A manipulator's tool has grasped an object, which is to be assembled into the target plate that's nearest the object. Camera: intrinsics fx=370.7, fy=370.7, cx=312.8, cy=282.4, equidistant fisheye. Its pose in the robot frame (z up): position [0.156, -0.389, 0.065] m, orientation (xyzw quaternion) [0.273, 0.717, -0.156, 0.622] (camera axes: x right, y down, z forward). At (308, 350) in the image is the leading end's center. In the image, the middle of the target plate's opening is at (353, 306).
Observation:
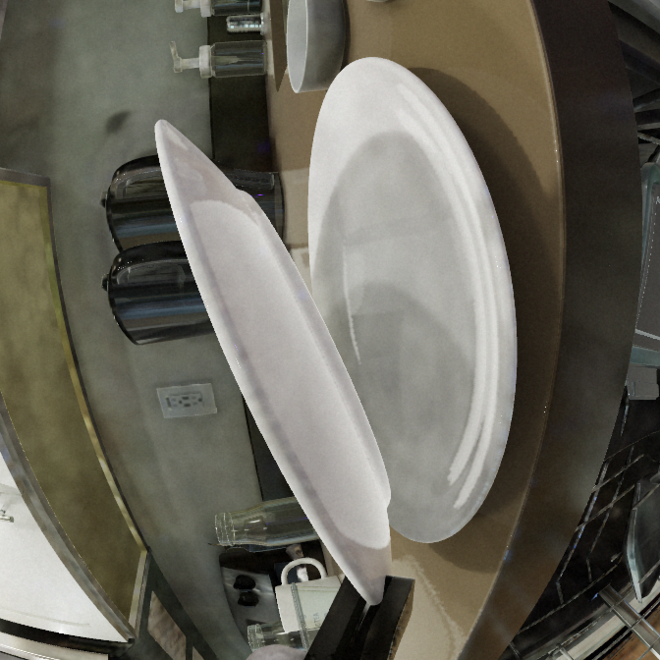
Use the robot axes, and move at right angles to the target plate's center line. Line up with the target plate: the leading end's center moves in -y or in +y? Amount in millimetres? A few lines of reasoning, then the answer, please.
Move down in the image ≈ -15.5 mm, along [0.46, 0.89, 0.00]
Move away from the camera ≈ 4.5 mm, along [0.89, -0.46, 0.00]
y: -15.5 × 0.89 + 4.5 × -0.46 = -15.9 mm
So: 15.9 mm -y
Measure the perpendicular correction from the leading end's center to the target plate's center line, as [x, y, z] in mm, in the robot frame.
[-3.2, -15.9, 0.0]
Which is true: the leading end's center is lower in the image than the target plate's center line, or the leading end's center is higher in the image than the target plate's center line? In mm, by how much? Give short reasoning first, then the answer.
Leading end at (308, 350), target plate at (353, 306)
Gap along the axis ≈ 22.9 mm
Pushed straight in, it lands at (361, 342)
Its miss has a component of 36.4 px down in the image
Scale that way ≈ 2.34 px/mm
Offset = 36.4 / 2.34 = 15.6 mm
So: 15.6 mm lower
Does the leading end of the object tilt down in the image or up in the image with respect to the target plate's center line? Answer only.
Up
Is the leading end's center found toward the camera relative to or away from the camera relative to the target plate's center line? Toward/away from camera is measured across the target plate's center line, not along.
Toward
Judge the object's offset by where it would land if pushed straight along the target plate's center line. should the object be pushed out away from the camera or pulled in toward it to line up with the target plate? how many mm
pushed out away from the camera, 4.5 mm
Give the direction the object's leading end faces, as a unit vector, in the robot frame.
[-0.16, -0.24, -0.96]
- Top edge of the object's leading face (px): (242, 202)
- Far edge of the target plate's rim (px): (316, 318)
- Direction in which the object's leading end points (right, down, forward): [0.90, -0.39, 0.18]
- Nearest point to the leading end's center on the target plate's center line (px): (301, 313)
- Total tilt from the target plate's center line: 17°
